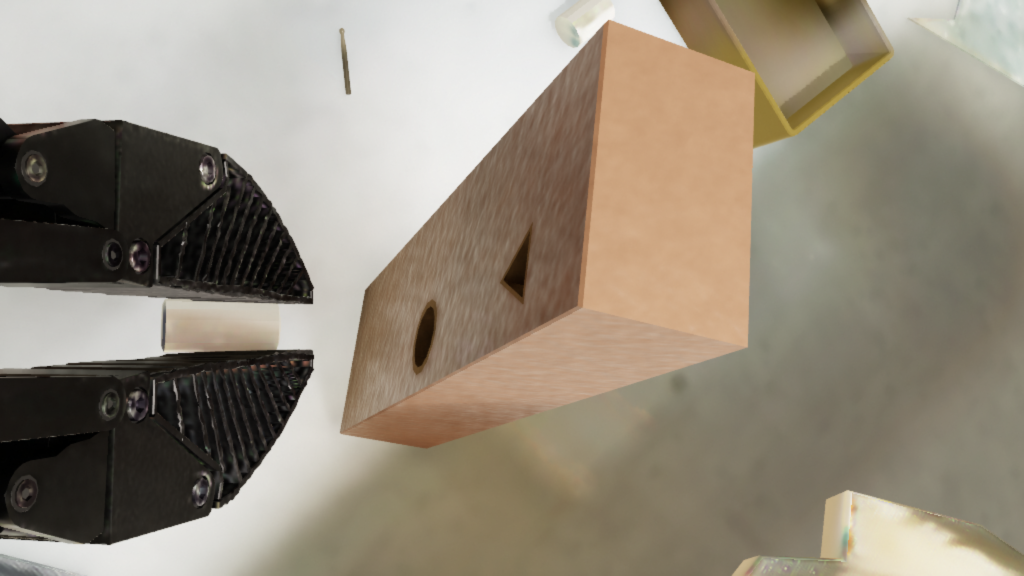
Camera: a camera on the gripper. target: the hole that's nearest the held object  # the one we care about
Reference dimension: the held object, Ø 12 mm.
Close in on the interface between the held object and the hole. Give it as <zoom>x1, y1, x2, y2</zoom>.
<zoom>80, 110, 500, 530</zoom>
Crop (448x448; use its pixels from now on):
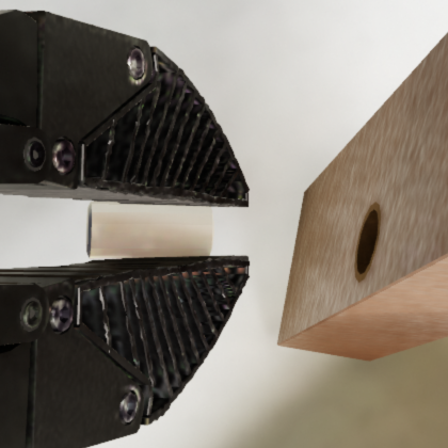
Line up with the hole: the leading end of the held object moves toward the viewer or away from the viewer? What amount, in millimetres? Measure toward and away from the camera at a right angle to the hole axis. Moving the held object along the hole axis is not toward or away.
11.9 mm toward
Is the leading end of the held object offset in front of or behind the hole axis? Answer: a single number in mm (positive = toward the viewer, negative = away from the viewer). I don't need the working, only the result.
-11.9
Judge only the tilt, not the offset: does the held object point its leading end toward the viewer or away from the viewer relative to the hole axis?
Away
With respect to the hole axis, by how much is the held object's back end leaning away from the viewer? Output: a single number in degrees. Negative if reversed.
-5
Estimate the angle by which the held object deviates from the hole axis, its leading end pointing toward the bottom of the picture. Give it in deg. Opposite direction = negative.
-11
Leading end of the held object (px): [210, 230]
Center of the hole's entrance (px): [367, 241]
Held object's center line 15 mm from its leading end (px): [138, 230]
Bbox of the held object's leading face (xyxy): [205, 203, 215, 257]
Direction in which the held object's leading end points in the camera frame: [0.91, 0.03, 0.42]
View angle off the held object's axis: 80°
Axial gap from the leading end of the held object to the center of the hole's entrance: 32.3 mm
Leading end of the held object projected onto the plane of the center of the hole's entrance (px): [350, 259]
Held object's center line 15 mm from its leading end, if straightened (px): [140, 216]
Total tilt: 12°
